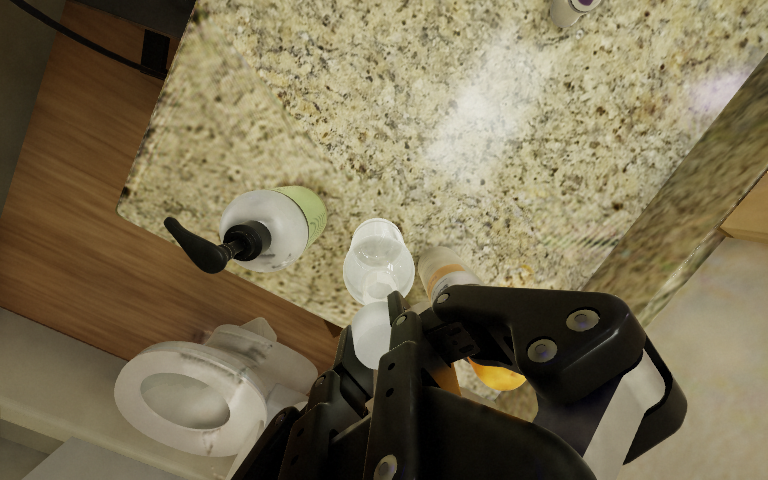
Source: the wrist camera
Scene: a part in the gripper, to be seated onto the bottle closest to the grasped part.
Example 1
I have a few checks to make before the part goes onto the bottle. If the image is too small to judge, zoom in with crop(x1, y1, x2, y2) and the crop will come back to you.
crop(320, 250, 450, 380)
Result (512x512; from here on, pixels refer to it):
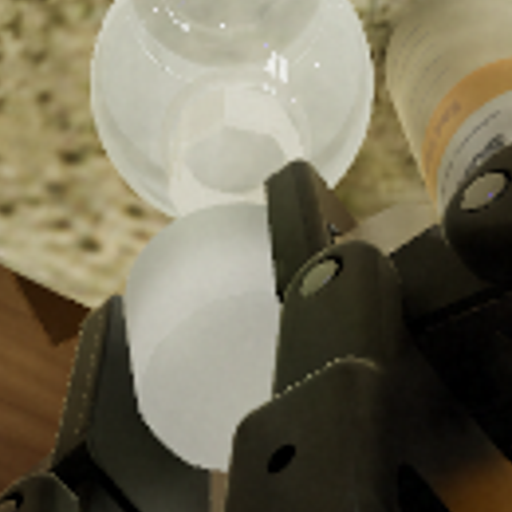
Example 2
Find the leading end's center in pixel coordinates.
(228, 291)
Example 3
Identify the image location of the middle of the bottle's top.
(237, 183)
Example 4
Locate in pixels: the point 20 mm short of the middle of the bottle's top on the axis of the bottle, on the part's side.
(240, 240)
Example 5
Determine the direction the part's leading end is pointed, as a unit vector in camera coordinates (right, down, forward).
[-0.18, -0.35, 0.92]
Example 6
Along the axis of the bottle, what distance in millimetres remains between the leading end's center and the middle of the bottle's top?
33.7 mm
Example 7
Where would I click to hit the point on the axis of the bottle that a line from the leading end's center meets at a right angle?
(243, 287)
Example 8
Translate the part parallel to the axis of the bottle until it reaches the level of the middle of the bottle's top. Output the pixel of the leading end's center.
(226, 185)
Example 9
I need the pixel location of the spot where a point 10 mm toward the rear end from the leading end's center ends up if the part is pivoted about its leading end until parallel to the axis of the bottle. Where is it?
(230, 331)
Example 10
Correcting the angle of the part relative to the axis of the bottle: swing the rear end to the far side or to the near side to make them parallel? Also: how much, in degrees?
Near side, 8 degrees
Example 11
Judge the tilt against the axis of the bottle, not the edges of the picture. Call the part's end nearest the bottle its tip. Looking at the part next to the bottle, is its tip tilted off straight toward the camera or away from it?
Its tip is tilted off toward the camera.
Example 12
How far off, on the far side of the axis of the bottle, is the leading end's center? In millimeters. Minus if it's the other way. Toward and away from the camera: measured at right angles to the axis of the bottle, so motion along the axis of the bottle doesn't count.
0.4
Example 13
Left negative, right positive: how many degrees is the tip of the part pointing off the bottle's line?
-8°
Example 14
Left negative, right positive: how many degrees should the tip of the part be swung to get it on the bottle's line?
8°
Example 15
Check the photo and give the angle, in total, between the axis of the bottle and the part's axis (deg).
11 degrees
